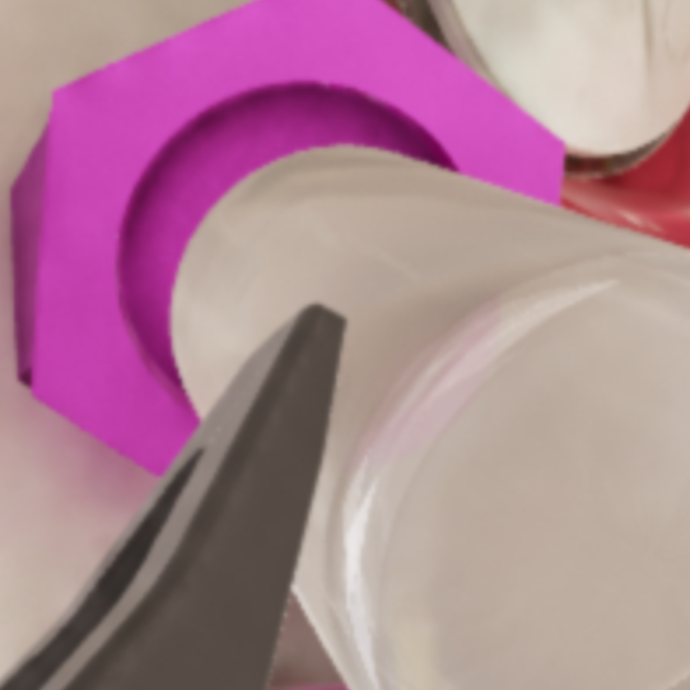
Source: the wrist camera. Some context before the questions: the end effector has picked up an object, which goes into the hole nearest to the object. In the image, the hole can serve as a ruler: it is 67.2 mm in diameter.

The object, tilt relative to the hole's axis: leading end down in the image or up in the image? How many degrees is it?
0°
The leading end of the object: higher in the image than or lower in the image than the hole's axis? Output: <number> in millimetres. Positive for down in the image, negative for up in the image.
8.8
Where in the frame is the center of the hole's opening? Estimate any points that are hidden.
[303, 269]
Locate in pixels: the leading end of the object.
[343, 317]
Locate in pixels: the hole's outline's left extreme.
[115, 274]
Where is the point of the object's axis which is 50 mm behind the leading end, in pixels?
[411, 391]
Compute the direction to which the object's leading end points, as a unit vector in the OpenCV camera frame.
[-0.25, -0.05, 0.97]
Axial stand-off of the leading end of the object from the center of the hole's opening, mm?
Unclear from nearly end-on: about 0 to 16 mm. A side view would help.
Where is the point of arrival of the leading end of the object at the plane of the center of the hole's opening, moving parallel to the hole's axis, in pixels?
[341, 315]
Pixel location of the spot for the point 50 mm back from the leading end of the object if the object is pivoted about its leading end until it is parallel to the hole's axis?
[408, 393]
